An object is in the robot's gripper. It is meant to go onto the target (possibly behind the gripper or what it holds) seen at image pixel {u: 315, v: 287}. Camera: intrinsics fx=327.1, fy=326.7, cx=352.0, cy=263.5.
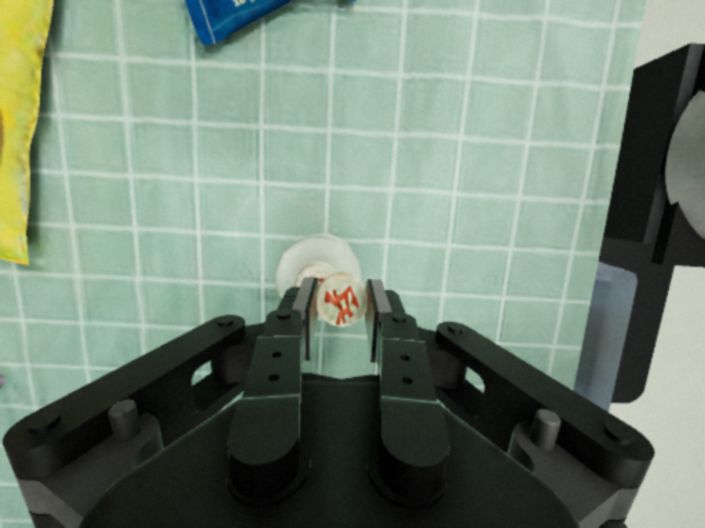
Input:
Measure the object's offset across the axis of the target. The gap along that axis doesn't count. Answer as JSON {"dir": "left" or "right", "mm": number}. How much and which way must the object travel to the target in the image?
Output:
{"dir": "left", "mm": 14.7}
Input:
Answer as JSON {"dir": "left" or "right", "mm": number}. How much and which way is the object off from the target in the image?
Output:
{"dir": "right", "mm": 14.7}
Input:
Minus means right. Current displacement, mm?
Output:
-14.7 mm
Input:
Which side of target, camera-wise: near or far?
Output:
Near.
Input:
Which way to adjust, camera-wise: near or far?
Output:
Far.
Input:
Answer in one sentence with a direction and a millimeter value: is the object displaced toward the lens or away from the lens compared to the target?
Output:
It is displaced 7.0 mm toward the lens.
